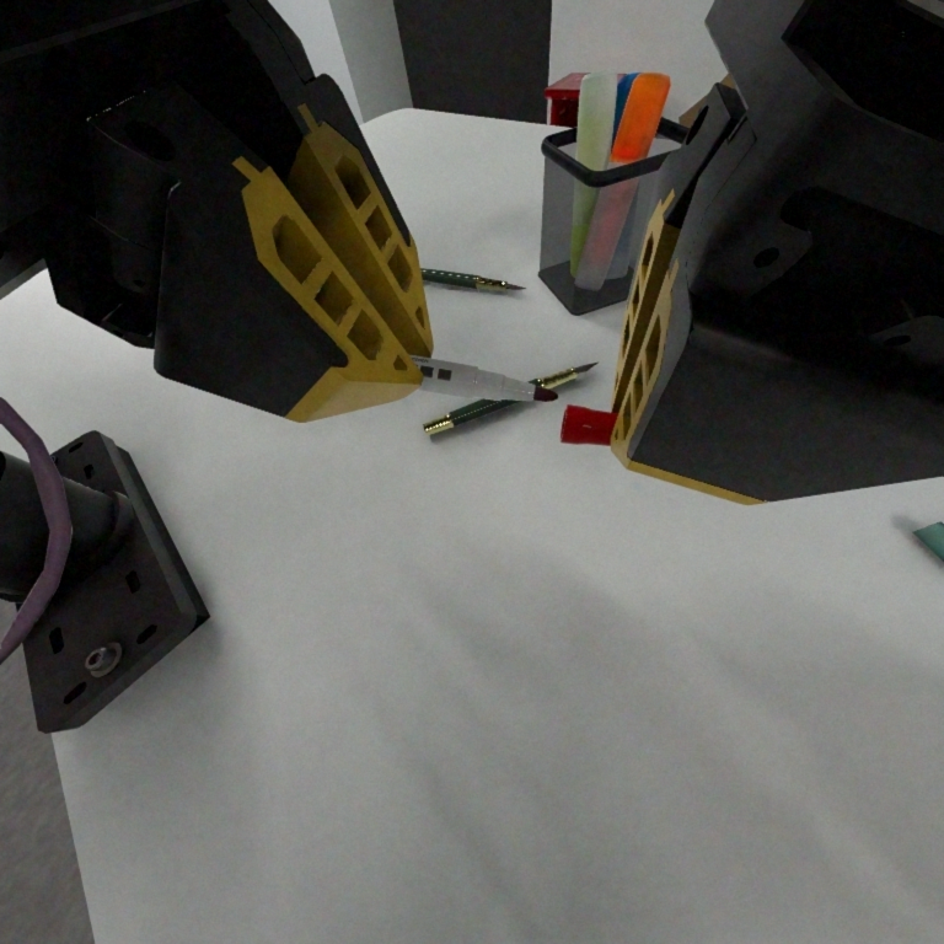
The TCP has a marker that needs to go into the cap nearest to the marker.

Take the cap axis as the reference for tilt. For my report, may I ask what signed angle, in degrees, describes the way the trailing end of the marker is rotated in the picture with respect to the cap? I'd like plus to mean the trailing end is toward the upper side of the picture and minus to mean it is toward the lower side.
+3°
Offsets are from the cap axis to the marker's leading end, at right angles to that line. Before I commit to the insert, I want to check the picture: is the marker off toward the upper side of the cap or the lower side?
It's off toward the upper side in the picture.
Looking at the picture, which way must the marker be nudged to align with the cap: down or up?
Down
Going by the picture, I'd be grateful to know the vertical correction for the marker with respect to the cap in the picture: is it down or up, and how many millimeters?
Down, 8.9 mm
